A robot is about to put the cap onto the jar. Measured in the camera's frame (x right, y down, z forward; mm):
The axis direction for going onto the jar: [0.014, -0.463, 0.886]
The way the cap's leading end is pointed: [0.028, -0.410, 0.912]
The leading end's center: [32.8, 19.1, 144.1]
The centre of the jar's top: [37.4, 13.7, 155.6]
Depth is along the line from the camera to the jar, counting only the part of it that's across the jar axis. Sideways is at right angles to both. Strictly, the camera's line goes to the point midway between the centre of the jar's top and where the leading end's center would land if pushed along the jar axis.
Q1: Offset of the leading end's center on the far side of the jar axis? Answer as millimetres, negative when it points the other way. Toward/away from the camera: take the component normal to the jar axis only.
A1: -2.1
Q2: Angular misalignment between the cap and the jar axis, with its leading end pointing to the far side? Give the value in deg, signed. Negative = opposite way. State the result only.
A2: 3.4
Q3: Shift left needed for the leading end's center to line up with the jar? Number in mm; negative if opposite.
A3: -4.0
